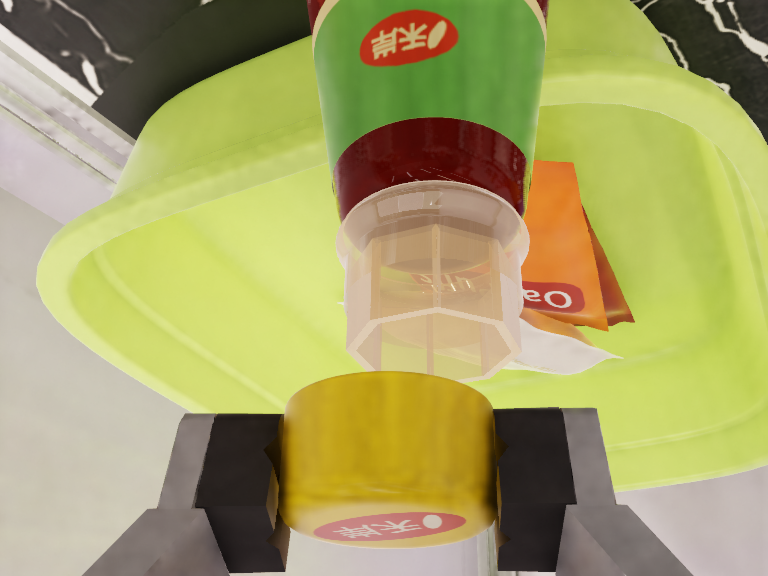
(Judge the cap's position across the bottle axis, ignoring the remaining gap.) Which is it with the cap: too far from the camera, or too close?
Too far from the camera, 6.7 mm.

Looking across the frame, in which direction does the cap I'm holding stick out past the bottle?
To the left.

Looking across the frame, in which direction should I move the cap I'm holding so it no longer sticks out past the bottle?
To the right.
